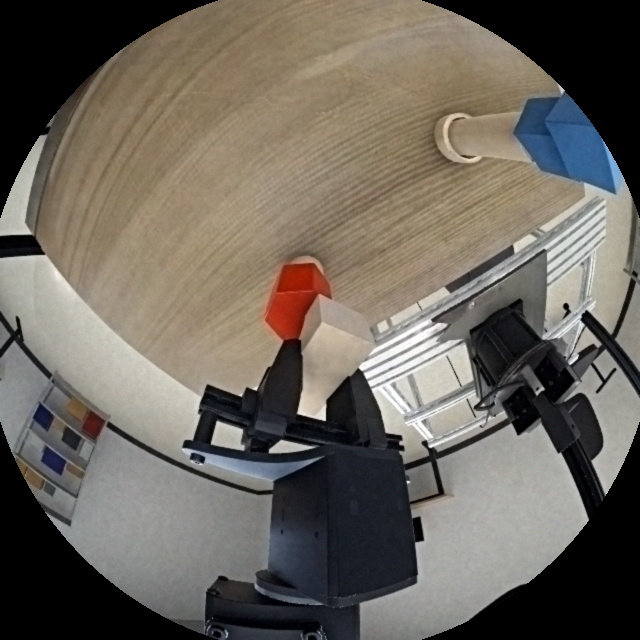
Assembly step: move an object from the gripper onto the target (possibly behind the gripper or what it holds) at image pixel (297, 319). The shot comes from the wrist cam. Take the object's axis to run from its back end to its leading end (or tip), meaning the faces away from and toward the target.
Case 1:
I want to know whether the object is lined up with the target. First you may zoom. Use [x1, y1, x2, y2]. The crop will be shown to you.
[210, 230, 400, 420]
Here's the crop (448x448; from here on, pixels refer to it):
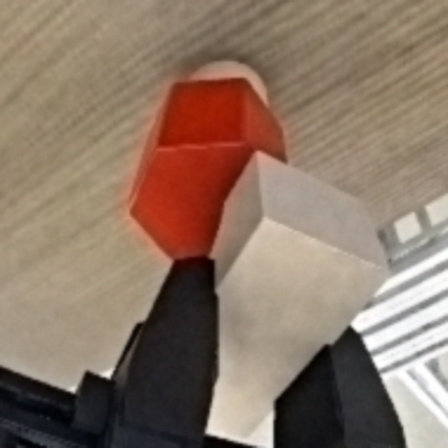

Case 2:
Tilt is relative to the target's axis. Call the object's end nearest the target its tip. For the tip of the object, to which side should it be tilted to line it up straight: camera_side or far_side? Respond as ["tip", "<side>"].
["tip", "camera_side"]

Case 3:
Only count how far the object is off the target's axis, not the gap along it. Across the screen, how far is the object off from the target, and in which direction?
11.2 mm to the right

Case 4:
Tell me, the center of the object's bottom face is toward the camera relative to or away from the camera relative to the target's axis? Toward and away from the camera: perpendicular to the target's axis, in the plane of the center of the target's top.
away

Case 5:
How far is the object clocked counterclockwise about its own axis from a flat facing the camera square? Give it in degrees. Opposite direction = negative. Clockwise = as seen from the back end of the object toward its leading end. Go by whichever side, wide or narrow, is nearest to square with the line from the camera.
-30
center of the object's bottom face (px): (247, 271)
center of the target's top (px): (207, 210)
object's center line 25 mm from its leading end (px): (251, 341)
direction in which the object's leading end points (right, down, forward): [-0.05, -0.54, 0.84]
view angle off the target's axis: 37 deg
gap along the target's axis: 11.9 mm
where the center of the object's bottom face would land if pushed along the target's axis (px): (247, 241)
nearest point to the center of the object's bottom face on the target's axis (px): (204, 239)
